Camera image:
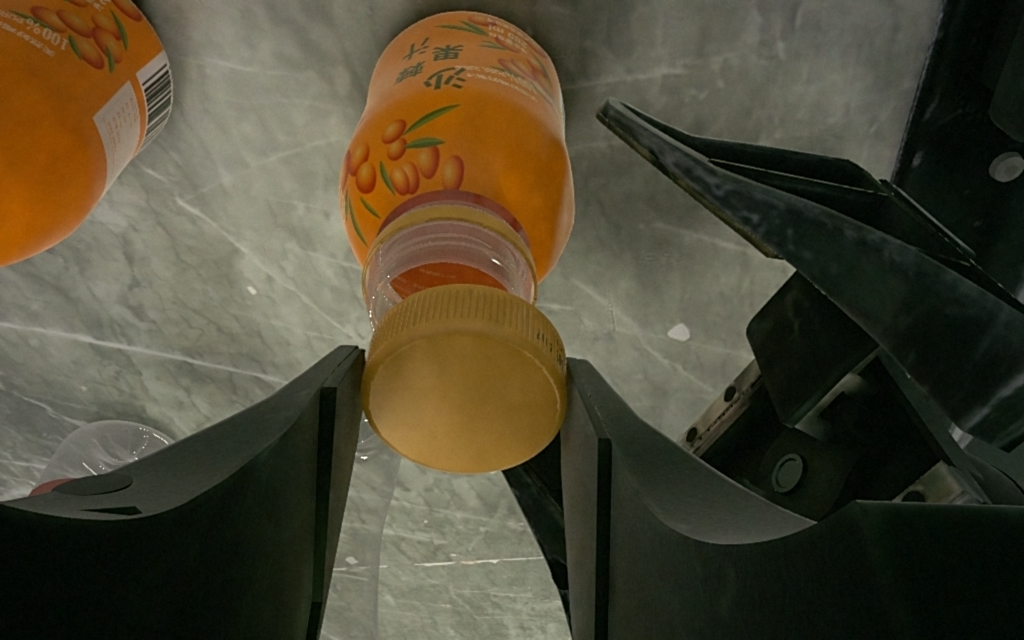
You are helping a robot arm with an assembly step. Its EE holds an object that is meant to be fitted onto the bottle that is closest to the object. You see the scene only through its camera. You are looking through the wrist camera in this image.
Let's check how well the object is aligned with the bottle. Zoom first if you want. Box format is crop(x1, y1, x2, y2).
crop(350, 80, 730, 460)
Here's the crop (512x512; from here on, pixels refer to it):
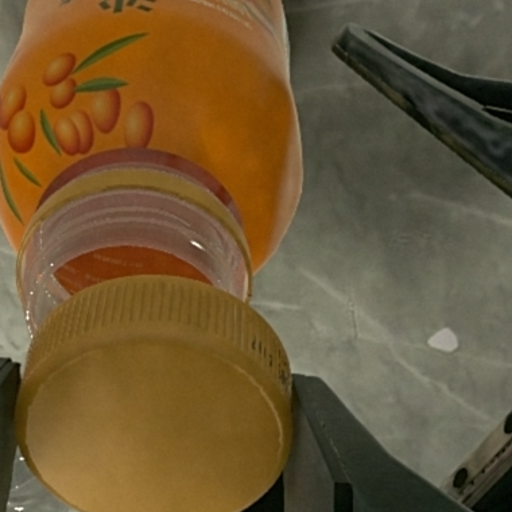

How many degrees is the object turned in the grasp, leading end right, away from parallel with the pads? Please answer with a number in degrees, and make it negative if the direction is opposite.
0

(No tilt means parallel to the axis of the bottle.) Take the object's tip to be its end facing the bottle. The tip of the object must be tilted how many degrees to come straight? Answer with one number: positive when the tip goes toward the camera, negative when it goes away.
+2°

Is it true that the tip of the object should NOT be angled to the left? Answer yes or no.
no

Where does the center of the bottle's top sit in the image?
[131, 324]

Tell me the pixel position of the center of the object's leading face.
[158, 383]

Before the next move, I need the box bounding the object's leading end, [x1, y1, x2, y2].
[26, 273, 291, 475]

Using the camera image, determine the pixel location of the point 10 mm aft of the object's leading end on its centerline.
[154, 428]

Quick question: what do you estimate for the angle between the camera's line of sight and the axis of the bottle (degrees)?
40 degrees

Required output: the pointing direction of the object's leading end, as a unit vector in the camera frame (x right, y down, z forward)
[0.02, -0.61, 0.79]

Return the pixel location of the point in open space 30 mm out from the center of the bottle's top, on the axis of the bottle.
[118, 463]

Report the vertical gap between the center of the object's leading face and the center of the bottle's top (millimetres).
13.7 mm

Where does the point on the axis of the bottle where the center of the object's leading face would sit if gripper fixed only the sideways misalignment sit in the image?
[126, 382]

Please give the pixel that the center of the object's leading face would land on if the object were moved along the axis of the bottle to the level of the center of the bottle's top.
[161, 325]
